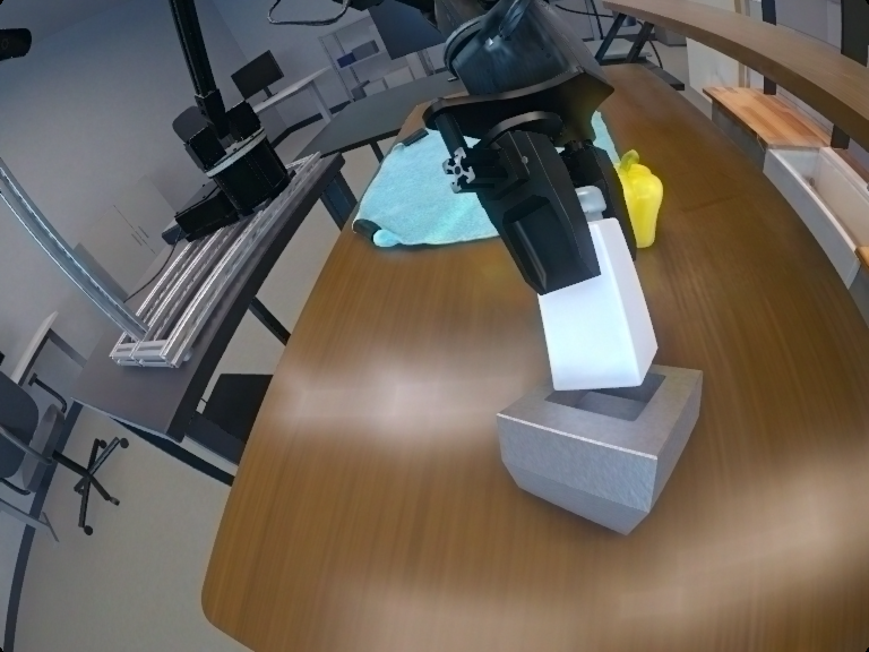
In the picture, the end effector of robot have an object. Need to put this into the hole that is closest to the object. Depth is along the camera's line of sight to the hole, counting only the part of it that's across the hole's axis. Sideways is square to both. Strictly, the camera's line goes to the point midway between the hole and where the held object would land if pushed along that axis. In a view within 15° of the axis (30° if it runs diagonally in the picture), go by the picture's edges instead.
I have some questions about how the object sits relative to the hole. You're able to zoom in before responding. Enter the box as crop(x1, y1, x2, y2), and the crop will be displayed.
crop(450, 220, 710, 480)
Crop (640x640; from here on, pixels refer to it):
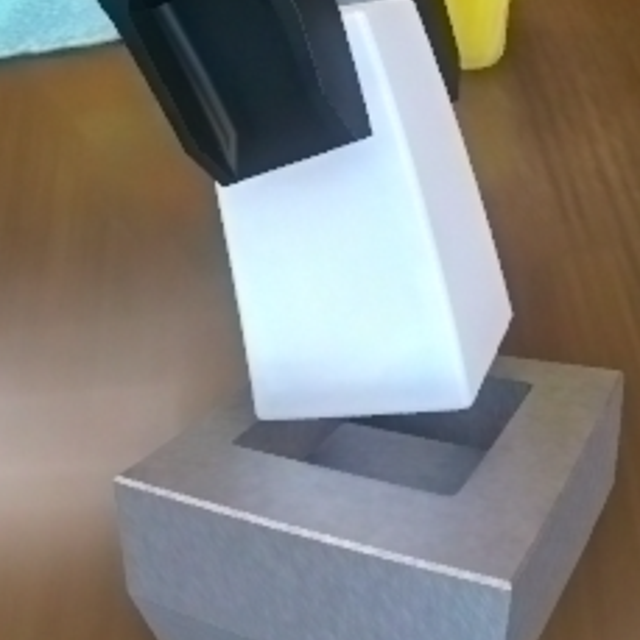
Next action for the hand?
Tilt the object's back end 10.2 degrees to the right and 2.9 degrees nearer to the camera, pivoting on its leading end. Turn it 7.4 degrees clockwise, as seen from its back end. Shift the object 0.7 cm nearer to the camera. Then guide it straight in.
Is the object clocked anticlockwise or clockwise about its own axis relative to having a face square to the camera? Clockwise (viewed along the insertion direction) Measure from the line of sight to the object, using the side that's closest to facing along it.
Clockwise
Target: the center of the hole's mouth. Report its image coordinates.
[390, 414]
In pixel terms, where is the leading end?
[392, 369]
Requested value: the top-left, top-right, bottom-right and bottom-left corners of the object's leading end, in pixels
[333, 338], [515, 315], [471, 411], [252, 426]
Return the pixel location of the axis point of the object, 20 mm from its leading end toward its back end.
[364, 249]
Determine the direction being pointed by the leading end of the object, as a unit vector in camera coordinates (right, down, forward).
[0.32, 0.94, 0.11]
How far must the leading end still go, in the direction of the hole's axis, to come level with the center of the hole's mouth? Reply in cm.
0.5 cm
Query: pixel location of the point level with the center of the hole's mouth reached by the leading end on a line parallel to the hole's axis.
[393, 395]
